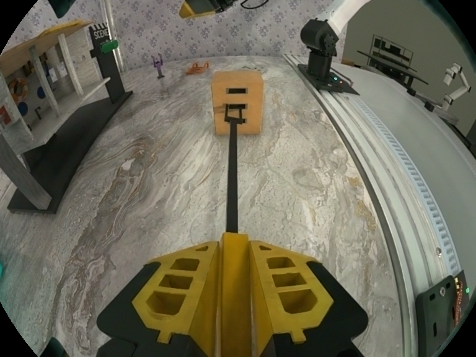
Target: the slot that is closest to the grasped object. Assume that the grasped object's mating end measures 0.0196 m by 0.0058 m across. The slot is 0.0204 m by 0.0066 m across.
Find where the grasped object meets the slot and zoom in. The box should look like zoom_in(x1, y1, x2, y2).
zoom_in(180, 70, 280, 170)
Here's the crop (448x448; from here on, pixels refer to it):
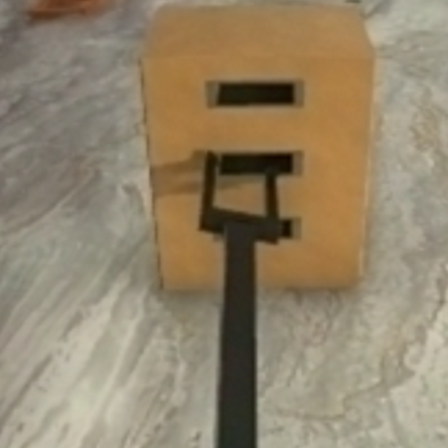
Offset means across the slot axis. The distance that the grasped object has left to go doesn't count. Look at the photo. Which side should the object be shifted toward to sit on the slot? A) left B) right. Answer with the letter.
B
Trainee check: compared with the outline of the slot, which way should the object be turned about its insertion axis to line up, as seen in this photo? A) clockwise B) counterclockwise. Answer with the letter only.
B
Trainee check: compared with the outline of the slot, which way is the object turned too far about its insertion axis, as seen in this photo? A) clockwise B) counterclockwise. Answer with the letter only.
A
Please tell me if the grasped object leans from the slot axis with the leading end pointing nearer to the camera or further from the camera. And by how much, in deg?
further, 0.7°
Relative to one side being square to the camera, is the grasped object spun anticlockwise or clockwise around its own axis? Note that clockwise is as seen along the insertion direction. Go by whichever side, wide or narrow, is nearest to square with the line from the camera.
clockwise
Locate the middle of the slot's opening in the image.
(256, 164)
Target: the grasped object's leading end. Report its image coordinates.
(241, 165)
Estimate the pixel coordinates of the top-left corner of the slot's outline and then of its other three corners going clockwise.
(217, 154), (294, 153), (293, 174), (218, 175)
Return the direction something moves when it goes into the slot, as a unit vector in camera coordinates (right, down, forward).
[-0.01, -0.76, 0.65]
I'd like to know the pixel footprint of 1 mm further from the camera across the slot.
3.2
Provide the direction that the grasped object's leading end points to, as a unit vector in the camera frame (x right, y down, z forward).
[-0.01, -0.75, 0.66]
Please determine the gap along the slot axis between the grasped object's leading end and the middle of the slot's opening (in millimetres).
0.5 mm
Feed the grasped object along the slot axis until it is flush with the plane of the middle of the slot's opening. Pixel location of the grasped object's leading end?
(241, 164)
